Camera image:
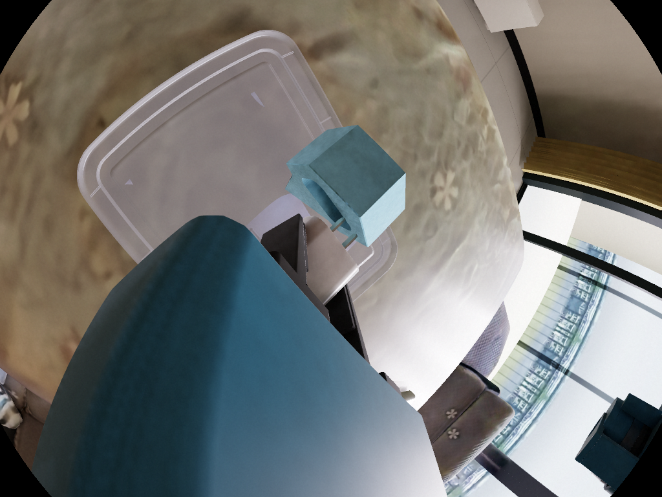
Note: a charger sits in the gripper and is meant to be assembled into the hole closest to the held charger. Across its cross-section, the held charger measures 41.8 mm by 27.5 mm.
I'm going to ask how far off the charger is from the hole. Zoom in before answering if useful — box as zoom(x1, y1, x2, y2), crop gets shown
zoom(250, 140, 440, 330)
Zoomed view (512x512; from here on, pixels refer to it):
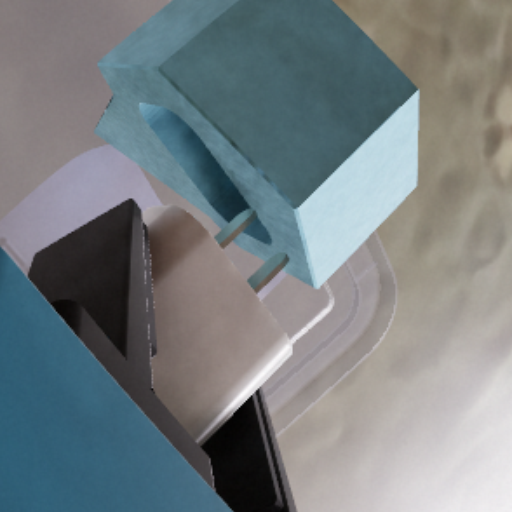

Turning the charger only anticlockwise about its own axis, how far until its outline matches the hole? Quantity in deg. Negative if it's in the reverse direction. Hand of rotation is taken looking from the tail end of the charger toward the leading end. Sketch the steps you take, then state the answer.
Across its leading end, its midline runs from (251, 207) to (287, 256)
Matched to the hole, that would run from (255, 208) to (283, 255)
So it's rolled about 12° anticlockwise
=> -12

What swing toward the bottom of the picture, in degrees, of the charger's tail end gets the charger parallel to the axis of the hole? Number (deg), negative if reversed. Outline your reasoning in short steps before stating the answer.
Leading end at (269, 232)
30 mm back along its center line: (173, 324)
If it were straight, that would be at (173, 327)
The difference has a component of 3.2 px toward the top of the picture
At about 4.69 px/mm, that's 3.2 / 4.69 = 0.7 mm
Its tail end leans asin(0.7 / 30) = 1° that way, so its leading end points toward the bottom of the picture
=> 1

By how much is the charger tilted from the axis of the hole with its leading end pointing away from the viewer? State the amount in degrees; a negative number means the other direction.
8

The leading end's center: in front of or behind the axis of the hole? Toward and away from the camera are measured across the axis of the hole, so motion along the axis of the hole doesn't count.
in front

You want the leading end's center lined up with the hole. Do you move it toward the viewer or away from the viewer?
away

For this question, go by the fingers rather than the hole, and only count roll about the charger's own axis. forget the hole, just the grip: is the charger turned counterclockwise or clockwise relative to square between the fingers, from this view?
counterclockwise

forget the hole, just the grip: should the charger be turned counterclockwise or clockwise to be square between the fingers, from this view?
clockwise
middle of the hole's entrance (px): (205, 174)
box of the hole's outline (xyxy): [139, 102, 272, 244]
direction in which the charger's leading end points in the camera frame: [0.70, -0.67, 0.26]
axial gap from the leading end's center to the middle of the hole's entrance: 1.3 mm
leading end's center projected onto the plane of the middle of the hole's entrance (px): (273, 228)
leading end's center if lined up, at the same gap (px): (201, 178)
